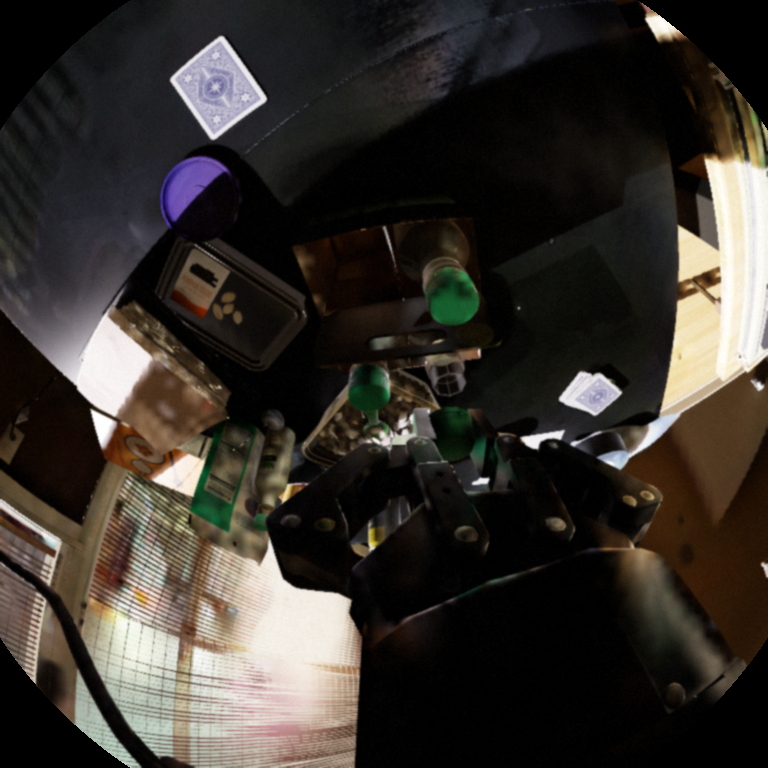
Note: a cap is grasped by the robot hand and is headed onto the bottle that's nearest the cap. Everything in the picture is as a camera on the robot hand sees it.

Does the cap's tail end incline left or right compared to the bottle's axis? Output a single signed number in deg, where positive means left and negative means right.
2
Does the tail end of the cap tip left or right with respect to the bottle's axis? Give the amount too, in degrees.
Left, 2°
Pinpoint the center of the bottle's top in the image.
(449, 384)
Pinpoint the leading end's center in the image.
(447, 421)
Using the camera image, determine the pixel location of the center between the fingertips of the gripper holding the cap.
(446, 425)
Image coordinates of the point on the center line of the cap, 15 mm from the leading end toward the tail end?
(451, 444)
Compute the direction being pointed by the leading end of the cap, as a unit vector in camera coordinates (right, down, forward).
[0.01, -0.71, 0.70]
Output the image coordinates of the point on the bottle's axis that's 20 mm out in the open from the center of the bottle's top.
(454, 410)
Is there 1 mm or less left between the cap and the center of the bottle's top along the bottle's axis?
No
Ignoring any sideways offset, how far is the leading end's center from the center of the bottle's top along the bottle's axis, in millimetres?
28 mm
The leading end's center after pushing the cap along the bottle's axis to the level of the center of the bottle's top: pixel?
(440, 384)
